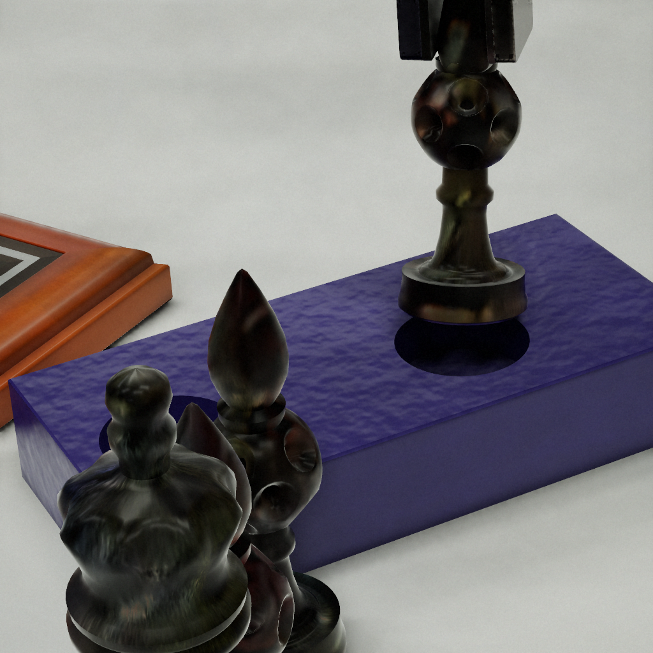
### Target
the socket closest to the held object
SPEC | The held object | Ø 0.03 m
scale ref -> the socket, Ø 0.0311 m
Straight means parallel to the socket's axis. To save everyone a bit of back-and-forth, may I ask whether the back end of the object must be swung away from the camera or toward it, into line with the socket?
Toward

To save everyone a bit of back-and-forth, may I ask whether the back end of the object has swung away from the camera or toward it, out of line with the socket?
Away

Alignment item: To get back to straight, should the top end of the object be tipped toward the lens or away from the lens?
The top end should be tipped 13.7° toward the lens.

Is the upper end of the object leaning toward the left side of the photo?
No

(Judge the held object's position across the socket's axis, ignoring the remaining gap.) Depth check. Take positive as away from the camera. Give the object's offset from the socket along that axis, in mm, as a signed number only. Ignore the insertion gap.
+6.8
